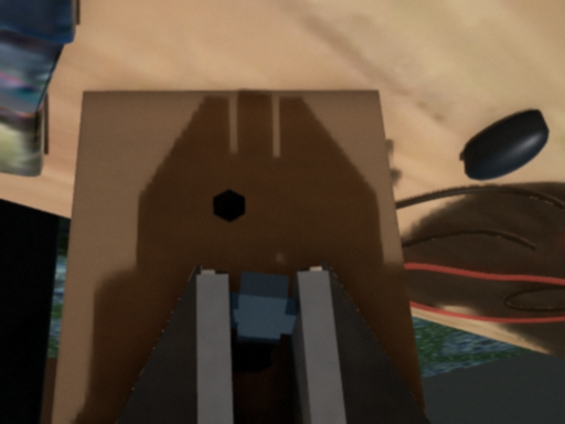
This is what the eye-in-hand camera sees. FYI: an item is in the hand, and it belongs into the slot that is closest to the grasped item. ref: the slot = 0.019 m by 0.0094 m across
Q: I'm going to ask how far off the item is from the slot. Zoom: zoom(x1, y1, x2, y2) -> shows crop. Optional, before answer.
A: zoom(110, 180, 350, 420)
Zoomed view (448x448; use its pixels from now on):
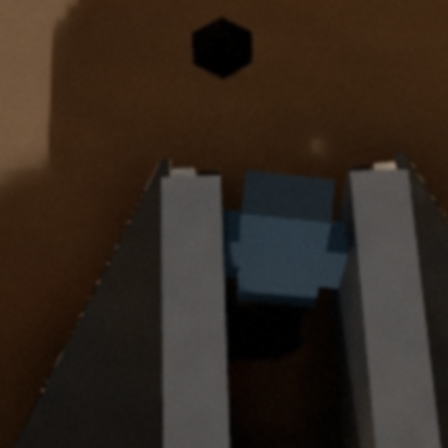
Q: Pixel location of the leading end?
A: (278, 282)
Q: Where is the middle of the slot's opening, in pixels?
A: (228, 321)
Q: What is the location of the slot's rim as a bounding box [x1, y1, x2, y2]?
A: [149, 282, 307, 362]
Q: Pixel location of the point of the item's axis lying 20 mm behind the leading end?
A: (286, 209)
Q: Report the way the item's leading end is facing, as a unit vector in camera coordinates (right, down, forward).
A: [-0.07, 0.53, 0.85]
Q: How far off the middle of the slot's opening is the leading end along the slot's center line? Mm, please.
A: Hard to tell when looking along the axis: probably 0 to 14 mm. A side view would settle it.
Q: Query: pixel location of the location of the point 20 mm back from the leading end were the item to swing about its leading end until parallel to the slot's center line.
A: (285, 226)
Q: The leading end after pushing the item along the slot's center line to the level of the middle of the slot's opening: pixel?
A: (275, 301)
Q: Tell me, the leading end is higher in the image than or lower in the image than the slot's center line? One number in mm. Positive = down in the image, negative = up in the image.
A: -3
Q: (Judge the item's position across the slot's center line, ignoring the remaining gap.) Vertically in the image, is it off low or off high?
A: High
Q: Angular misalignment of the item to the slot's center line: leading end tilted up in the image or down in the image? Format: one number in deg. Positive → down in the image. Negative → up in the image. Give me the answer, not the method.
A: 5
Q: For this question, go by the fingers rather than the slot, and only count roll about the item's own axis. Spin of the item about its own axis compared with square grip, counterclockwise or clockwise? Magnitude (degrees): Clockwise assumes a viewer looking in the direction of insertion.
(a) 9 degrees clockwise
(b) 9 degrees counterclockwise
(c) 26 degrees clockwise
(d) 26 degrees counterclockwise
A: a
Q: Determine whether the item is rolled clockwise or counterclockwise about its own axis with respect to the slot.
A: clockwise
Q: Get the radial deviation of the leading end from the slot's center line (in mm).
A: 6 mm
